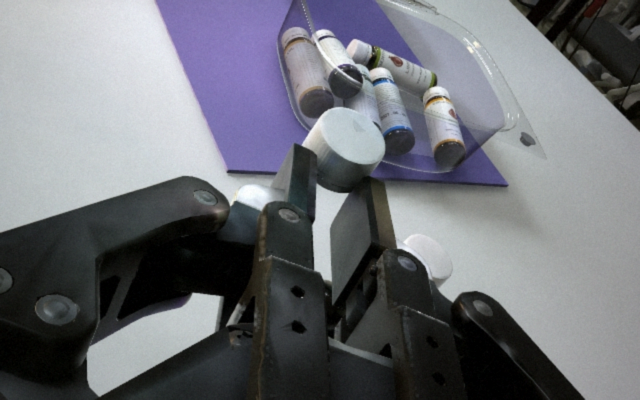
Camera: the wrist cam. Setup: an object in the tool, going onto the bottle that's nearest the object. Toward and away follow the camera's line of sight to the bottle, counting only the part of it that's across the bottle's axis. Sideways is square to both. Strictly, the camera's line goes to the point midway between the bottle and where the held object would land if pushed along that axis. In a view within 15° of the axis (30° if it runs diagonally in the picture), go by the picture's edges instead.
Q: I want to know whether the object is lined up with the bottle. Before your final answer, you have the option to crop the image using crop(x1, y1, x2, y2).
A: crop(80, 80, 400, 400)
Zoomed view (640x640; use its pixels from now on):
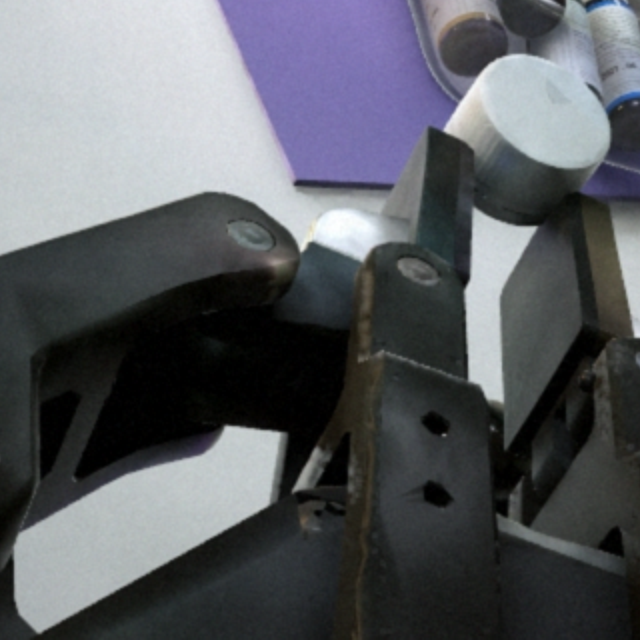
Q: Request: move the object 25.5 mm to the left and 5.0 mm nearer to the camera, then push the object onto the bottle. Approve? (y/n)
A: No. That move goes the wrong way. Tilt the object's back end 9 degrees further from the camera, pivoting on its lower end. Shift the object 25.5 mm to the right and 5.0 mm nearer to the camera. Then slide it straight on.
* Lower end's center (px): [505, 167]
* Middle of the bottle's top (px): [500, 439]
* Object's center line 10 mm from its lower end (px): [535, 125]
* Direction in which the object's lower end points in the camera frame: [-0.42, 0.56, 0.72]
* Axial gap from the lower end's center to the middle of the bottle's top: 38.8 mm
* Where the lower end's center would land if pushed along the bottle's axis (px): [391, 326]
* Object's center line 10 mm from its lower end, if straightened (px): [538, 120]
